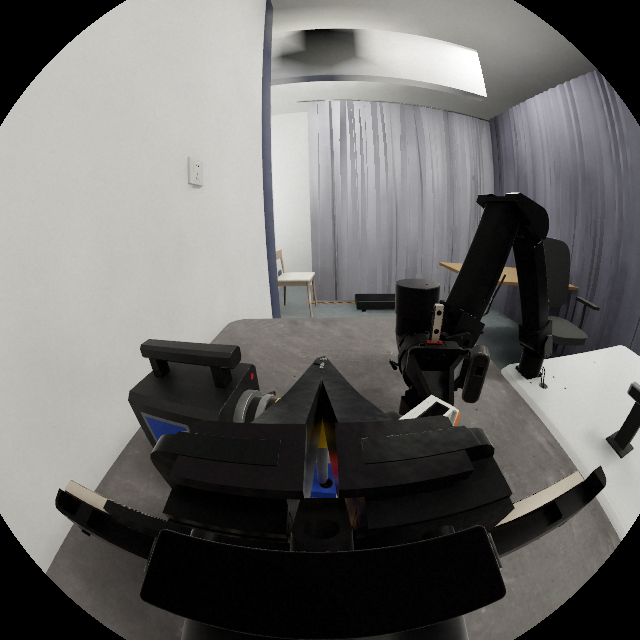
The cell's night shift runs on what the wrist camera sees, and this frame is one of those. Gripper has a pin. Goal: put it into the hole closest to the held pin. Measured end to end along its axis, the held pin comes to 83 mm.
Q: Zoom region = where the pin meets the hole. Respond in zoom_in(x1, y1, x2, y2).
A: zoom_in(290, 420, 390, 520)
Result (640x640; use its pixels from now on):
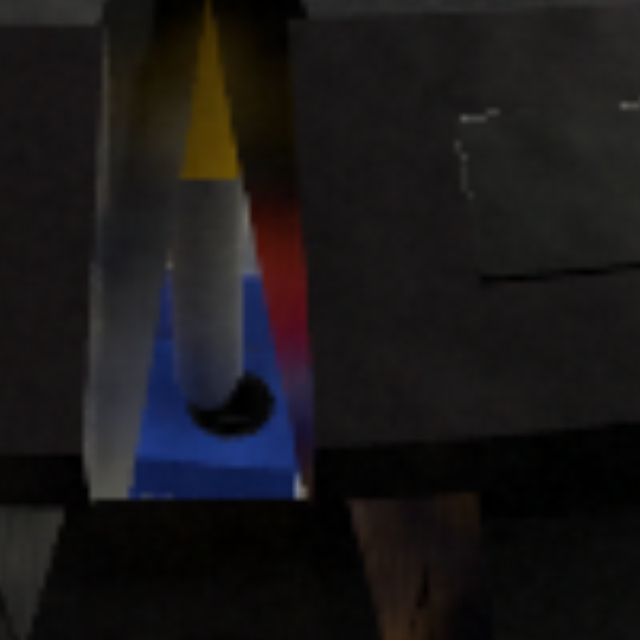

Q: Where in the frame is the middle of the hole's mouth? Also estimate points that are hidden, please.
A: (230, 404)

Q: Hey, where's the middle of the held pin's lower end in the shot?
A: (208, 394)

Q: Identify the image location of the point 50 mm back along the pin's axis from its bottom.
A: (202, 123)

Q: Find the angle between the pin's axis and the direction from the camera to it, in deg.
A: 29 degrees

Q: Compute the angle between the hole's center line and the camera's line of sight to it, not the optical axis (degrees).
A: 32 degrees

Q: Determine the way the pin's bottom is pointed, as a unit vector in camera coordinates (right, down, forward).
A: [0.02, 0.90, 0.43]

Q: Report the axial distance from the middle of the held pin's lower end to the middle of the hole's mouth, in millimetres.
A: 1.0 mm

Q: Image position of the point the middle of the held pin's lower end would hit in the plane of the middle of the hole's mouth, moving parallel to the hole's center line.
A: (208, 399)

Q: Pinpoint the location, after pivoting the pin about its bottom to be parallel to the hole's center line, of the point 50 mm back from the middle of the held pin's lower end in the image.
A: (193, 95)

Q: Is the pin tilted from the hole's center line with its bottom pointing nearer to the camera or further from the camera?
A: further

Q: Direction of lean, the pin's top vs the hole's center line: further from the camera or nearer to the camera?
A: nearer

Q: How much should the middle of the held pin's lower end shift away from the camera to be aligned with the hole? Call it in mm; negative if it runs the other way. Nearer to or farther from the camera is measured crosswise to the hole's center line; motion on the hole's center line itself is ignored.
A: -0.8

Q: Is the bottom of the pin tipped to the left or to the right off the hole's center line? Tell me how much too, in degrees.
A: left, 1 degree

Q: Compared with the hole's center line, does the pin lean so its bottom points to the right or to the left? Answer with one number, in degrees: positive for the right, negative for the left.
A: -1

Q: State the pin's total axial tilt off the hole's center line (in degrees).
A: 4 degrees
